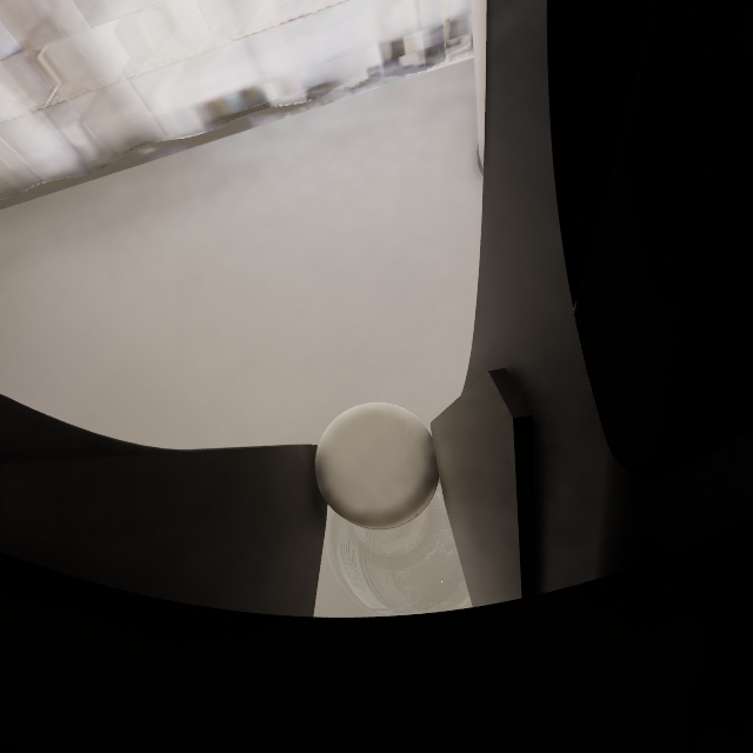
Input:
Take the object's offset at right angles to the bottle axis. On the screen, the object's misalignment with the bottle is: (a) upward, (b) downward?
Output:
(a) upward
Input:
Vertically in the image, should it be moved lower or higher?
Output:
Lower
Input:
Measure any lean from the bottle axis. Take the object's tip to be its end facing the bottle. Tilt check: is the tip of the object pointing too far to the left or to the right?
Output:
left
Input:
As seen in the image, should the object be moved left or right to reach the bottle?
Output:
Left
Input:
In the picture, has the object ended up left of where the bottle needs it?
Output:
No
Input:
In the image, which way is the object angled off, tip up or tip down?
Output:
Tip up
